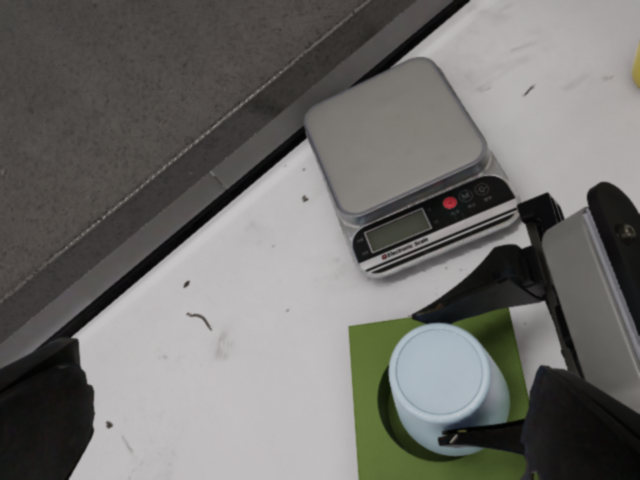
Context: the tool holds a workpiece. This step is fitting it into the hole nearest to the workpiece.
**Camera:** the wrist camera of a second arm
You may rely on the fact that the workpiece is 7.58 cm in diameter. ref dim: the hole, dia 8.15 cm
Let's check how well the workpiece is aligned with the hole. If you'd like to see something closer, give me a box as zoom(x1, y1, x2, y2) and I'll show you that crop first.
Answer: zoom(390, 230, 640, 480)
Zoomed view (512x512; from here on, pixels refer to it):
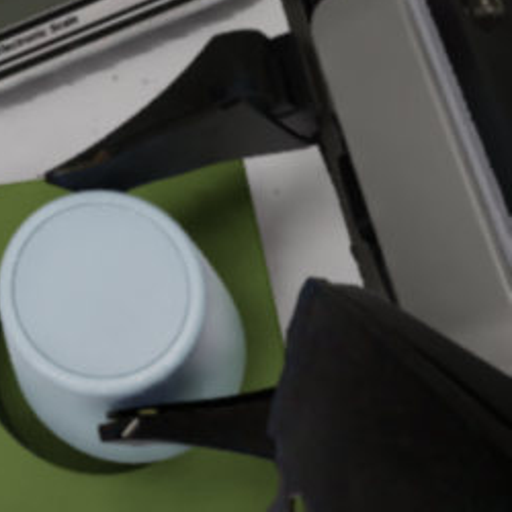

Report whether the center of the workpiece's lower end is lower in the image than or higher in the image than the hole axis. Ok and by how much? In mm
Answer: 0 mm

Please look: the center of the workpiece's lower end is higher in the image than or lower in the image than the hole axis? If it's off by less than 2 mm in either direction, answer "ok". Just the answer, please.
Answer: ok
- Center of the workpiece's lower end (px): [124, 342]
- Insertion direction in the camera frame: [0.32, 0.43, 0.84]
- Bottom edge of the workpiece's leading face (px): [138, 465]

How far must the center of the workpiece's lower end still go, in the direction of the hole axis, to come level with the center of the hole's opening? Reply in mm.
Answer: Hard to tell from nearly end-on: about 0 to 10 mm. A look from the side would settle it.
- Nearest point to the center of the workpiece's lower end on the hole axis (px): [92, 344]
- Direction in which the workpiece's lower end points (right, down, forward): [0.30, 0.44, 0.85]
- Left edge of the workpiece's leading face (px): [11, 348]
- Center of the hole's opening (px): [93, 345]
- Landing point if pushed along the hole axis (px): [124, 342]
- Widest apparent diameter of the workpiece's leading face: 239 px
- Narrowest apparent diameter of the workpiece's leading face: 225 px
